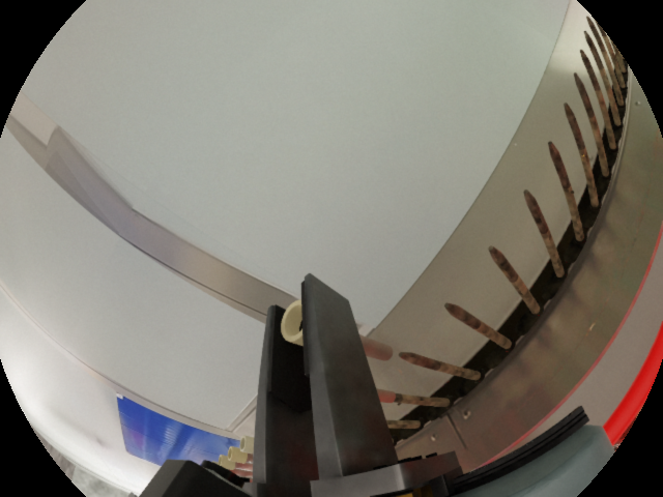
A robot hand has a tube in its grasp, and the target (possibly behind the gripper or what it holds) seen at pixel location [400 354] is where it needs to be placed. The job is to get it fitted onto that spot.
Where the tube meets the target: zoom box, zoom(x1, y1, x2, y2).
zoom(310, 310, 420, 420)
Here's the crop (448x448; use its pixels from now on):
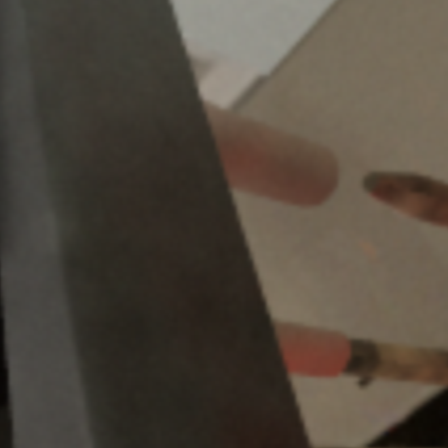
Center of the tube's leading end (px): (310, 175)
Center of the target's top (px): (370, 182)
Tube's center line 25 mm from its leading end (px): (233, 150)
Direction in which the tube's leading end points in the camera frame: [0.66, 0.48, 0.58]
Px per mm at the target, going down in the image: 5.2
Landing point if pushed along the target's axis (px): (364, 192)
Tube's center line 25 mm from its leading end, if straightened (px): (205, 140)
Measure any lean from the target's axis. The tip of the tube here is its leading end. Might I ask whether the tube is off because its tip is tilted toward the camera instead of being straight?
No
